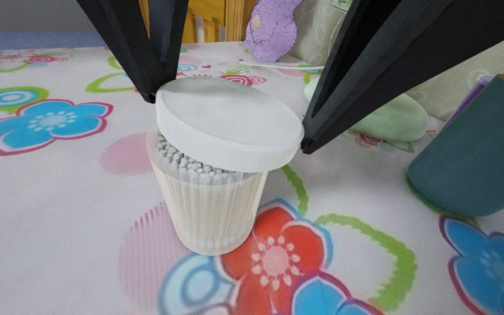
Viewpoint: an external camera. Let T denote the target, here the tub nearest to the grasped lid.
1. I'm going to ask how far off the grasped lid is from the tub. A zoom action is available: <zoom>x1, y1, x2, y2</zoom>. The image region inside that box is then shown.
<zoom>90, 20, 360, 290</zoom>
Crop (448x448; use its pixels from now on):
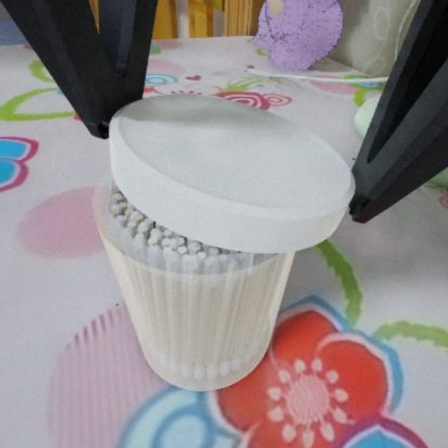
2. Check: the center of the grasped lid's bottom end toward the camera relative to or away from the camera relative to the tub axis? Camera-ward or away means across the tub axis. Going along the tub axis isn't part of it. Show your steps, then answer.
Leading end at (236, 174), tub at (207, 189)
Gap along the axis ≈ 6.9 mm
Pushed straight on, it lands at (234, 196)
Its miss has a component of 5.7 px toward the camera
Scale that way ≈ 2.34 px/mm
Offset = 5.7 / 2.34 = 2.4 mm
So: toward
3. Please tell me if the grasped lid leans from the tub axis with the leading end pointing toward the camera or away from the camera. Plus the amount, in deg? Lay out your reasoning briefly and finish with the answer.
If it were straight, the grasped lid would be seen about 56° from end-on
It's seen about 61° from end-on
Its top leans 61 - 56 = 5° away from the camera, so its leading end points toward the camera
So: toward, 5°
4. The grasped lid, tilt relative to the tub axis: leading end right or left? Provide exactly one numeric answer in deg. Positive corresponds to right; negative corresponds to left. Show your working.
Leading end at (236, 174)
10 mm back along its center line: (245, 135)
If it were straight, that would be at (238, 136)
The difference has a component of 6.3 px right
At about 4.46 px/mm, that's 6.3 / 4.46 = 1.4 mm
Its top leans asin(1.4 / 10) = 8° that way, so its leading end points left
So: -8
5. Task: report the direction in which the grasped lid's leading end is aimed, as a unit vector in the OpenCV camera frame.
[-0.27, 0.76, 0.60]
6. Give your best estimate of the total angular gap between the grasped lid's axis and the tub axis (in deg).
9°
